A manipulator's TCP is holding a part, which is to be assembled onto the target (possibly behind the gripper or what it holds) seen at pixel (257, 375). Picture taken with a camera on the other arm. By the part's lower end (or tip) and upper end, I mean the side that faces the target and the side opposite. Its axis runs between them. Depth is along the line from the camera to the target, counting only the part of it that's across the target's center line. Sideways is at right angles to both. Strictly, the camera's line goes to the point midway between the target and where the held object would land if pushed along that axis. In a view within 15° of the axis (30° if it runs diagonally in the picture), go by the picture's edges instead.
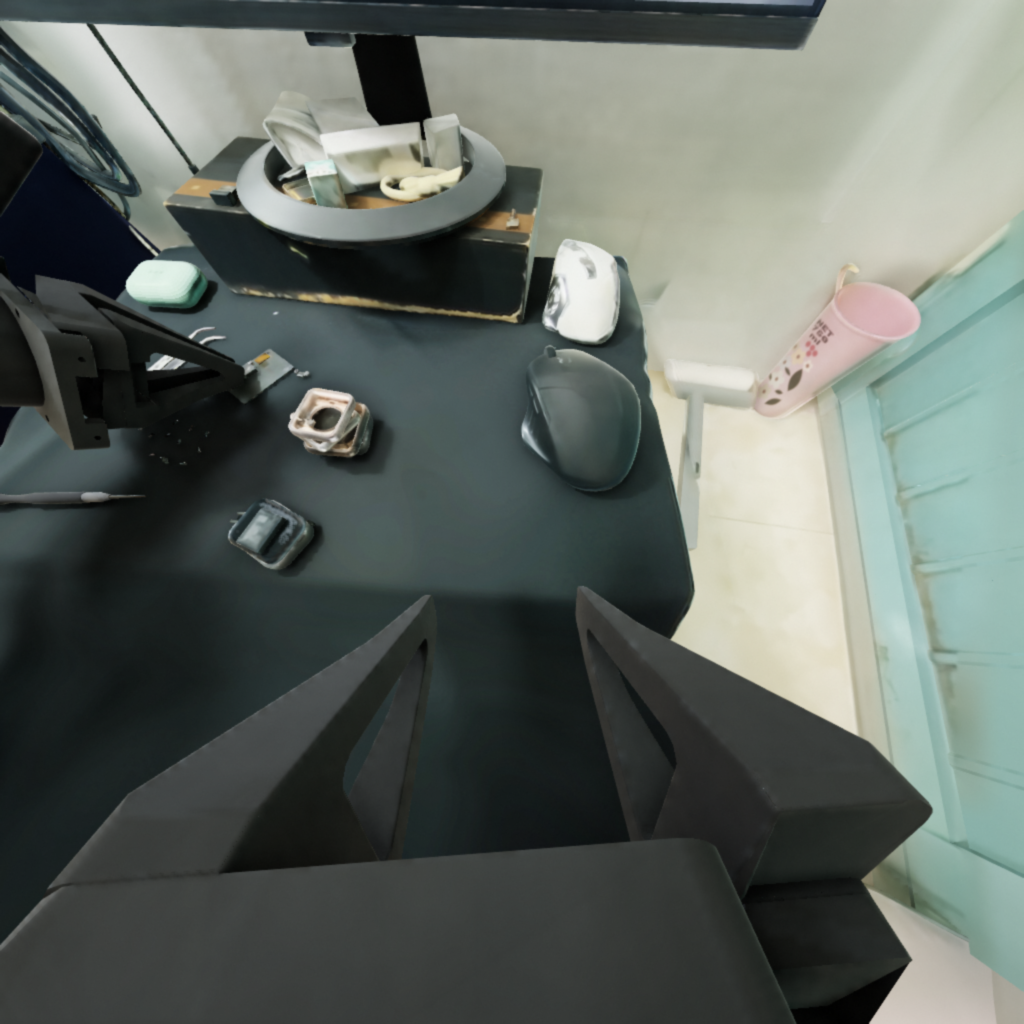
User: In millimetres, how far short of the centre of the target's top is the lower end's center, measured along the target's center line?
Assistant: 2.0 mm
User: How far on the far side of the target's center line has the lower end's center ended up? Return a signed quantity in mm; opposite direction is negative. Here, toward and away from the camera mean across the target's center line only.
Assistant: +5.3
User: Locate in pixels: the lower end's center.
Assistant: [239, 377]
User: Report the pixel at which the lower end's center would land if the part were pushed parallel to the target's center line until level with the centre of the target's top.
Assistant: [241, 379]
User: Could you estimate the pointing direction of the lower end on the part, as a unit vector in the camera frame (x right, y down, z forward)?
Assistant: [-0.02, 0.34, 0.94]
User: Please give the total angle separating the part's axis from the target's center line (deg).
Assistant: 1
